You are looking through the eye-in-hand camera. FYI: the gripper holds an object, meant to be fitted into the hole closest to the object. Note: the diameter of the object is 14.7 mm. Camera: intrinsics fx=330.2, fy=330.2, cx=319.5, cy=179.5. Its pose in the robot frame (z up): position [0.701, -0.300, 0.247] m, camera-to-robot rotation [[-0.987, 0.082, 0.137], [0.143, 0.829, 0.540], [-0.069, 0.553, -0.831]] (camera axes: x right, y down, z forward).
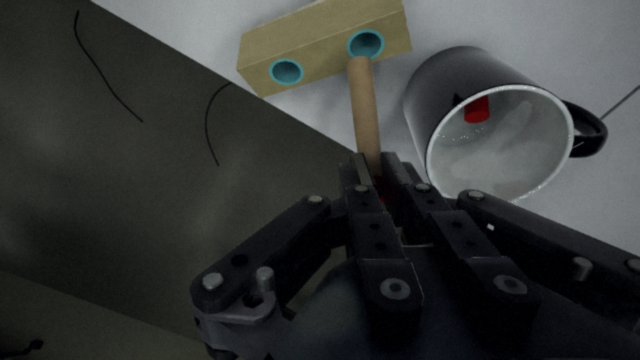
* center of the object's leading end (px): [359, 65]
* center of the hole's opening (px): [365, 45]
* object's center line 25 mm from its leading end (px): [363, 100]
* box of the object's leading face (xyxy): [346, 56, 371, 73]
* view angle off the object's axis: 49 deg
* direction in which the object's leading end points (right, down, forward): [-0.04, -0.92, 0.38]
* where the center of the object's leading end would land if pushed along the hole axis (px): [357, 46]

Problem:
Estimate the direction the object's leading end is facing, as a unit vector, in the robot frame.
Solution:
[0.02, -0.57, -0.82]

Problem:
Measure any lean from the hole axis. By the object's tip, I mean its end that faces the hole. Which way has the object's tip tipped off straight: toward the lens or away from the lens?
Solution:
Toward the lens, by 6°.

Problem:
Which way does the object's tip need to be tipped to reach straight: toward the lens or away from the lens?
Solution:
Away from the lens, by 6°.

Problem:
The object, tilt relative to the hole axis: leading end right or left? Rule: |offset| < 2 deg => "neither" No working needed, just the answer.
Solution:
neither

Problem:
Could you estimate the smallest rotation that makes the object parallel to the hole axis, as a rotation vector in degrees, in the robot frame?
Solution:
[6, 1, -1]

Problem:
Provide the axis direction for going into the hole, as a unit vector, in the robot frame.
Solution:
[0.00, -0.47, -0.88]
